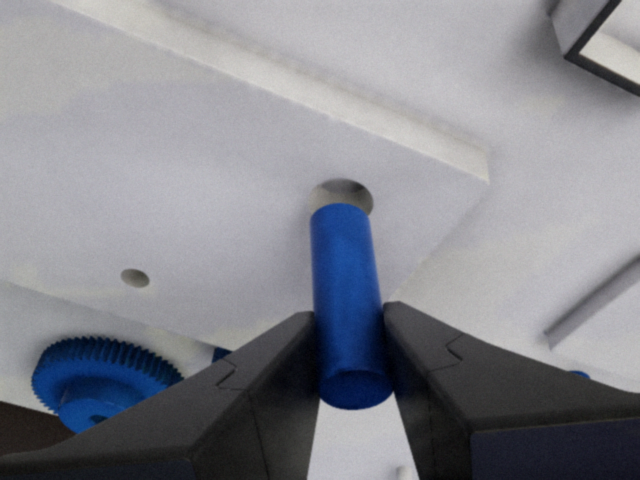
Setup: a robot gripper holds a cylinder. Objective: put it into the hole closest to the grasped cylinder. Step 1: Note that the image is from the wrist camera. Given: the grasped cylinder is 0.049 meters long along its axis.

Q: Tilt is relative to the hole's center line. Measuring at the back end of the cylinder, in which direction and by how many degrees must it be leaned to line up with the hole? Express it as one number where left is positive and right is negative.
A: +6°
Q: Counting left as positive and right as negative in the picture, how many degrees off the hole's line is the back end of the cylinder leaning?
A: -6°
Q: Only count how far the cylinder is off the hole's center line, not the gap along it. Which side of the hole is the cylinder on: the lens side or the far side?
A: the lens side
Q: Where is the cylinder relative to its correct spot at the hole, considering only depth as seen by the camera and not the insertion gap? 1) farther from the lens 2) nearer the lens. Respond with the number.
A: 2
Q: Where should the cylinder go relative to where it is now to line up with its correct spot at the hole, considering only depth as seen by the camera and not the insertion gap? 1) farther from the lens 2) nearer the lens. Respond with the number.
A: 1
